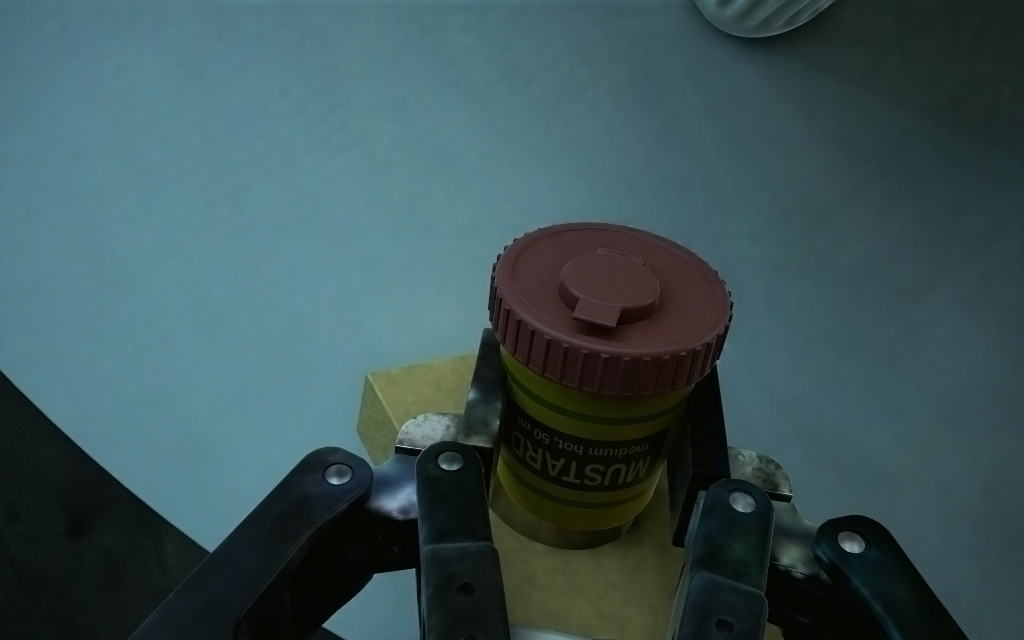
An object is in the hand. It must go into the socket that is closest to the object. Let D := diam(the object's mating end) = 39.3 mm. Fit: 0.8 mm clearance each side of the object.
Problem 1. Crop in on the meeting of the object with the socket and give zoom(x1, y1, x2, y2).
zoom(350, 210, 780, 640)
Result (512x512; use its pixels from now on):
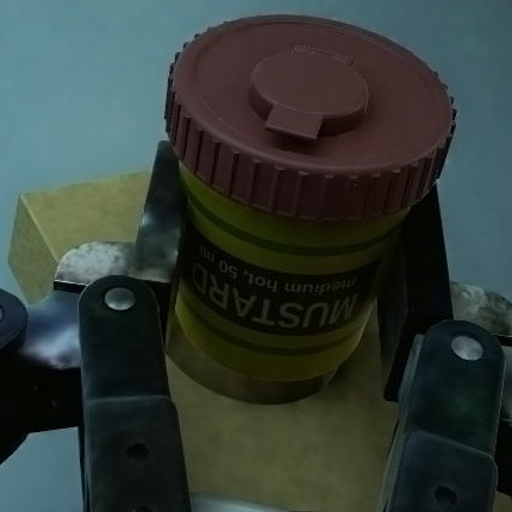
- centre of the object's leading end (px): (268, 309)
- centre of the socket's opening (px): (247, 320)
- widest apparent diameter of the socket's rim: 201 px
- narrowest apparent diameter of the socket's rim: 146 px
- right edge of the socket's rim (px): (340, 360)
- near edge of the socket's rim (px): (217, 393)
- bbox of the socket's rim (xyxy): [149, 248, 343, 404]
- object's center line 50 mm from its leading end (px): (309, 105)
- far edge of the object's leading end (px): (291, 250)
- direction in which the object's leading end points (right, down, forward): [-0.10, 0.80, 0.59]
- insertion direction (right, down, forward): [-0.23, 0.76, 0.61]
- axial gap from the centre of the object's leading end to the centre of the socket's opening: 6.9 mm
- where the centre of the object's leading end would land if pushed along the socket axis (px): (259, 332)
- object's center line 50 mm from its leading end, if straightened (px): (347, 117)
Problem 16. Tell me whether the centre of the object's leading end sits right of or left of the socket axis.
right
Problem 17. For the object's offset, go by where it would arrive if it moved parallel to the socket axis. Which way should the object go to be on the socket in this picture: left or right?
left
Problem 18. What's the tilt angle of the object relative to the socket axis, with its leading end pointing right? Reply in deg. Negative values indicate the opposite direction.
8
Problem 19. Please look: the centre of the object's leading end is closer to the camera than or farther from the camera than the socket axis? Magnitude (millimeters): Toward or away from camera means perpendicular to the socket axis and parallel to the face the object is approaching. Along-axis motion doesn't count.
closer, 1.6 mm
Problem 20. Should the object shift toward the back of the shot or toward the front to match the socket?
Toward the back
